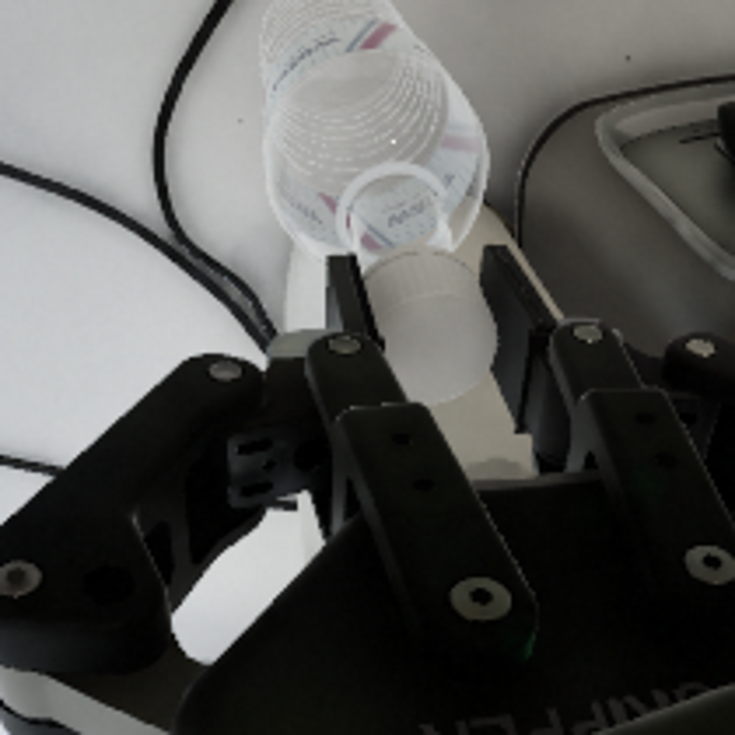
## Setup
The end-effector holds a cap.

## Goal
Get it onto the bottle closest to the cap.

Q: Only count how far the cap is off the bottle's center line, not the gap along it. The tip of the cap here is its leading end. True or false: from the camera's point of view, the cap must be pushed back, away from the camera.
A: False
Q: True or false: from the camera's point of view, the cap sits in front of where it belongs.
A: False
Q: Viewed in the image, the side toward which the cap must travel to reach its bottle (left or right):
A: Right
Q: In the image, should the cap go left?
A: No
